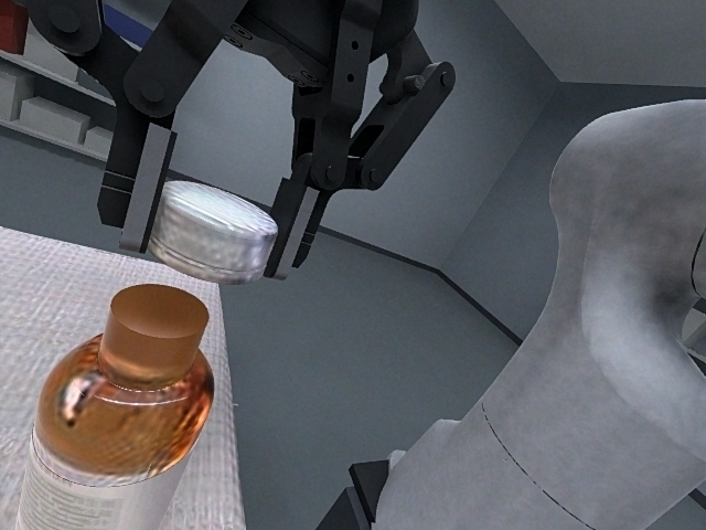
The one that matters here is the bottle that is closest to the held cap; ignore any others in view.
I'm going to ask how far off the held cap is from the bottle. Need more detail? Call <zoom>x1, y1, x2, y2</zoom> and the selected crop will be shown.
<zoom>70, 160, 290, 380</zoom>
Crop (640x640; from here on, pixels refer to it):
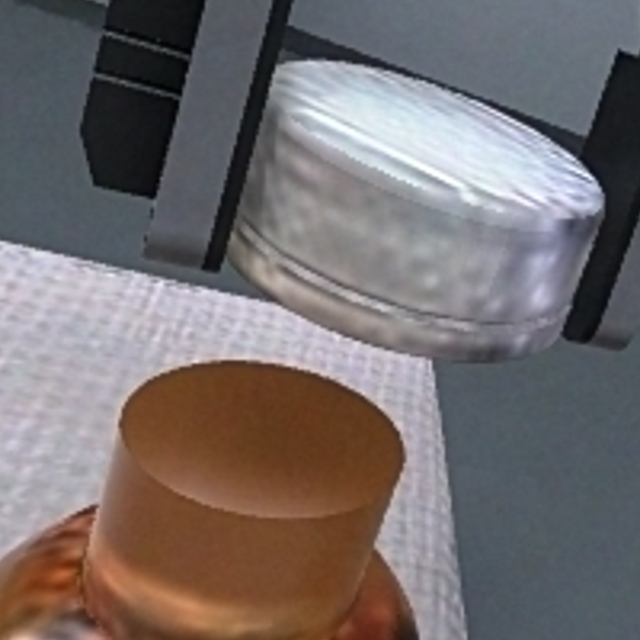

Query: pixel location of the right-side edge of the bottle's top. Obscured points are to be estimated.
[406, 463]

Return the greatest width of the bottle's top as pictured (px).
290 px

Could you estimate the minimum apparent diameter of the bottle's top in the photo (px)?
154 px

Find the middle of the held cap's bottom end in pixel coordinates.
[404, 271]

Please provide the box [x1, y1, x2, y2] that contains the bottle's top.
[119, 360, 406, 518]

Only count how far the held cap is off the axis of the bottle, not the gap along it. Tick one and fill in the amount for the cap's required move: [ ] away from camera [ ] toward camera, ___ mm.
Away from camera, 4.1 mm

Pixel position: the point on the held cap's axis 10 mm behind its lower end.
[430, 201]

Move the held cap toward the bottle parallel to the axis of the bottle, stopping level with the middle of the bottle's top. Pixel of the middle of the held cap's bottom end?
[330, 464]

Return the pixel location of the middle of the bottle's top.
[274, 432]

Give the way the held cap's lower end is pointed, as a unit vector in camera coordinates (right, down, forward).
[-0.45, 0.84, 0.29]

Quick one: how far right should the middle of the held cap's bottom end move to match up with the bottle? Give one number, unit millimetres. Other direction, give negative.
-7.8

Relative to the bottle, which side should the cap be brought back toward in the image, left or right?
Left

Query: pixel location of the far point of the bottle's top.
[301, 368]
